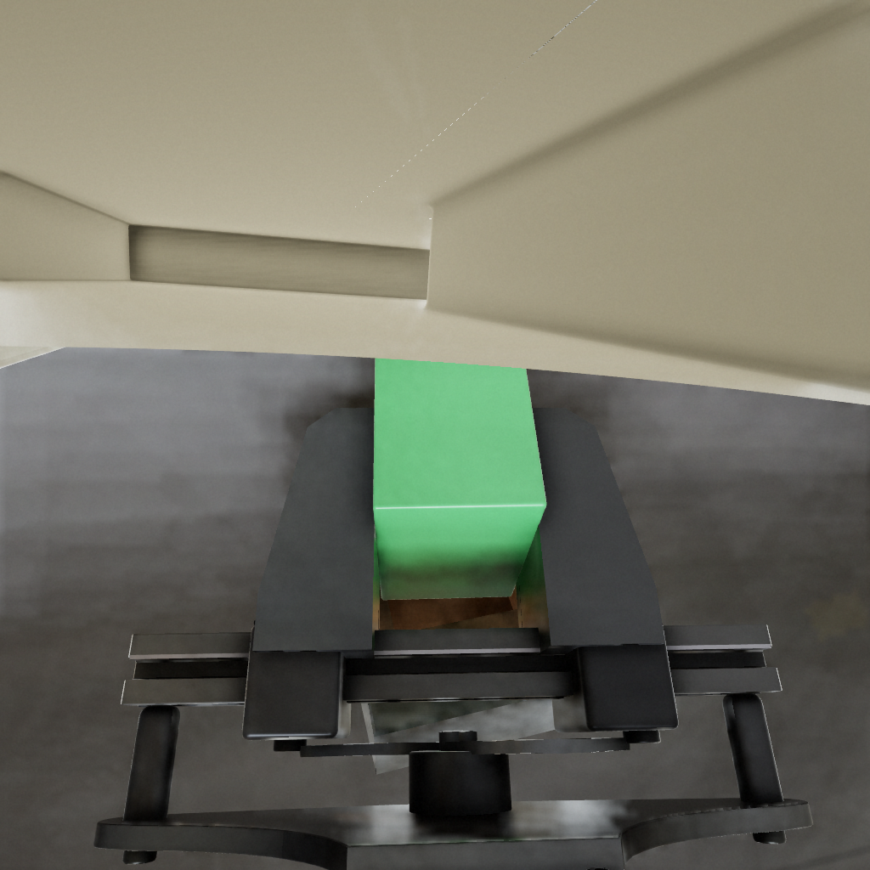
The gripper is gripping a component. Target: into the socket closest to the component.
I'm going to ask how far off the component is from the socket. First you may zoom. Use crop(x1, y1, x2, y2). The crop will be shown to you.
crop(200, 300, 640, 740)
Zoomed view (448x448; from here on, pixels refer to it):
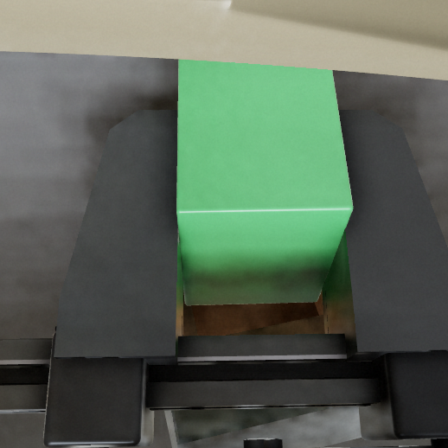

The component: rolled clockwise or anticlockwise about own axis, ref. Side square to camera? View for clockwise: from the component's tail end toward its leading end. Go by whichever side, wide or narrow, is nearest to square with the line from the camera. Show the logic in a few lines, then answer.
Across its leading end, its midline runs from [185, 217] to [308, 214]
Square to the camera, that would run from [185, 209] to [308, 222]
So it's rolled about 8° anticlockwise
=> anticlockwise

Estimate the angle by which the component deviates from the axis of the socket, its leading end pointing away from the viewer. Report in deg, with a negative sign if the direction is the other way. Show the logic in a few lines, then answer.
If it were straight, the component would be seen about 35° from end-on
It's seen about 27° from end-on
Its tail end leans 35 - 27 = 8° toward the viewer, so its leading end points away from the viewer
=> +8

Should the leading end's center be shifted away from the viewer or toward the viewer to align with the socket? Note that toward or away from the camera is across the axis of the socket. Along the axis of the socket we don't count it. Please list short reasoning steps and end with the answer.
Leading end at [247, 216], socket at [244, 241]
Gap along the axis ≈ 13.1 mm
Pushed straight in, it lands at [243, 250]
Its miss has a component of 9.2 px toward the viewer
Scale that way ≈ 3.81 px/mm
Offset = 9.2 / 3.81 = 2.4 mm
=> away

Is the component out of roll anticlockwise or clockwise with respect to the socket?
clockwise

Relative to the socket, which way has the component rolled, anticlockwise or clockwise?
clockwise

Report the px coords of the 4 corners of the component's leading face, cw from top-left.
[185, 140], [300, 139], [317, 302], [184, 306]

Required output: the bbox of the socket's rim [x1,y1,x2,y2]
[164, 161, 337, 340]

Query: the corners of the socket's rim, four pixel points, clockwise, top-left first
[164, 180], [281, 161], [337, 311], [199, 340]

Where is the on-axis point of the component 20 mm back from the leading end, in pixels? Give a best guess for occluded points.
[252, 165]

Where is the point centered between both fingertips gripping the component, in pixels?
[252, 123]

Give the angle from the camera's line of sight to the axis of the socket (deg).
33

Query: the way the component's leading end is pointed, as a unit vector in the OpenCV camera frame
[-0.04, 0.56, 0.83]

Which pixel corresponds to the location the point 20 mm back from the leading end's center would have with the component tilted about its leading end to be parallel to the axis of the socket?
[253, 153]
